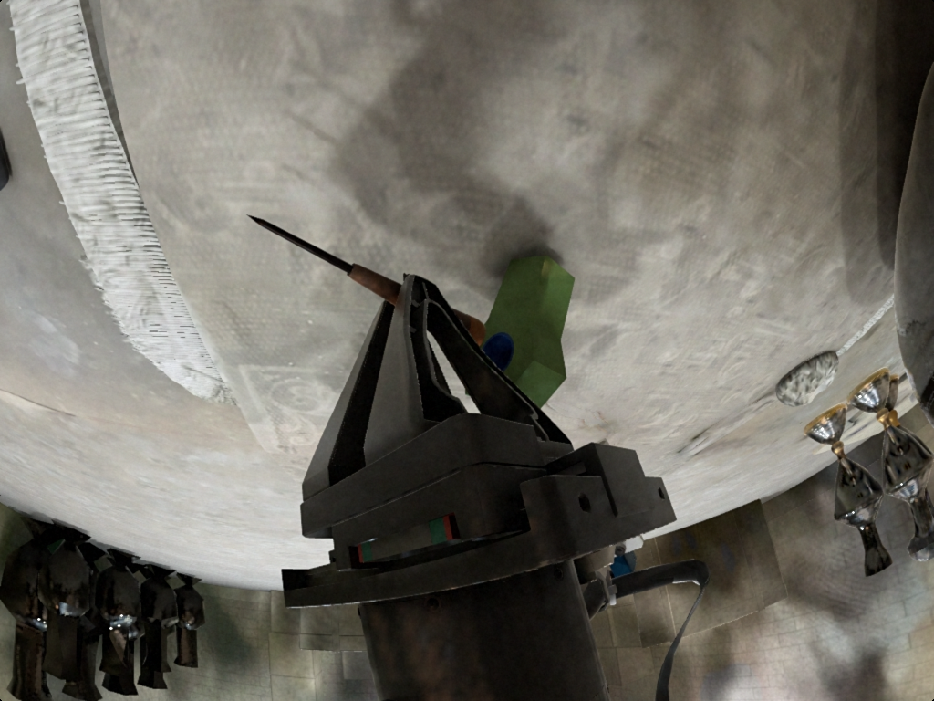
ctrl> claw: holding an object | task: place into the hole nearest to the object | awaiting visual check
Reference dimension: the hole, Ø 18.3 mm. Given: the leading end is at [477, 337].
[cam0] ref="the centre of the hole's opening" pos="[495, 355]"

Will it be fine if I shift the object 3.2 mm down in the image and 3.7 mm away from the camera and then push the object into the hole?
No. That move goes the wrong way. Tilt the object's rear end 3.2° away from the camera, pivoting on its leading end. Move the object 3.2 mm down in the image and 3.7 mm toward the camera. Then push it straight in.
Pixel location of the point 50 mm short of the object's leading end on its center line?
[379, 284]
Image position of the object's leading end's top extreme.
[484, 324]
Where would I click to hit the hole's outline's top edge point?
[505, 335]
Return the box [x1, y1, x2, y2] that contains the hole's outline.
[480, 335, 511, 375]
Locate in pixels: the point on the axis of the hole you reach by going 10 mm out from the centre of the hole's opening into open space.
[478, 346]
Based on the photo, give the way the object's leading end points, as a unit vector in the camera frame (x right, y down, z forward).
[0.69, 0.35, 0.63]
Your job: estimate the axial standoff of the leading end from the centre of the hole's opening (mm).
9.9 mm
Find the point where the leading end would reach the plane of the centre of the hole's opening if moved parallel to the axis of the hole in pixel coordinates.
[493, 346]
